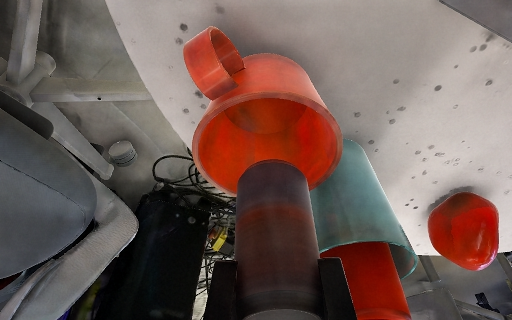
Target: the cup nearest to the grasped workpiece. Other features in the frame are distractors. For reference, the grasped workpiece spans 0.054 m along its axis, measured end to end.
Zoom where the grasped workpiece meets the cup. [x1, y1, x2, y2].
[140, 10, 450, 320]
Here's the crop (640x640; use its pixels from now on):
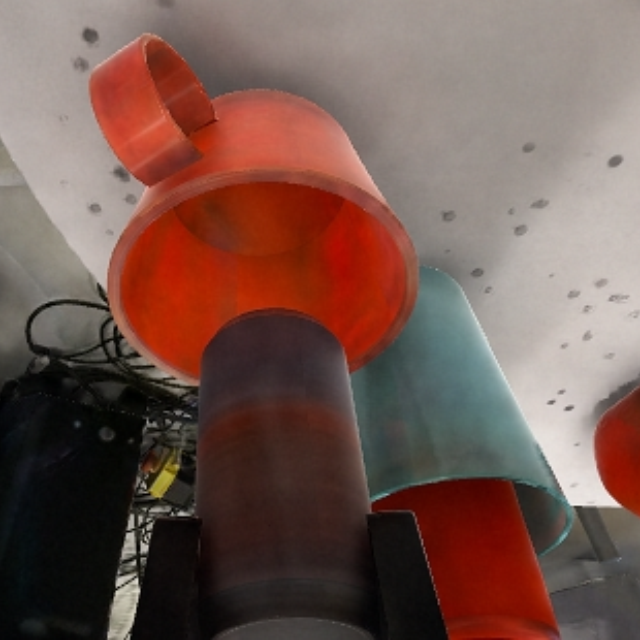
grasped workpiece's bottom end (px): (271, 351)
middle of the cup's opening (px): (262, 302)
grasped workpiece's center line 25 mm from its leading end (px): (279, 465)
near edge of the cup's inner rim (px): (255, 183)
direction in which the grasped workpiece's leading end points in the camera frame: [-0.01, -0.71, 0.71]
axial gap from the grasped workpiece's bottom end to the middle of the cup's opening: 5.5 mm
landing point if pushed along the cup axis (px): (270, 330)
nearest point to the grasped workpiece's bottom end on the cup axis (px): (263, 323)
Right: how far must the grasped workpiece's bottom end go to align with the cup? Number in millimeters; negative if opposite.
-1.2
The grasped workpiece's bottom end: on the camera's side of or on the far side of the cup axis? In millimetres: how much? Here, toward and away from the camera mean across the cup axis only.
8.0 mm to the far side
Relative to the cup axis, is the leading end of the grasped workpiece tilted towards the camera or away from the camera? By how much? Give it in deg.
0°
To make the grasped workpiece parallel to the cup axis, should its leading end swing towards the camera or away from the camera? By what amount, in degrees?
0°
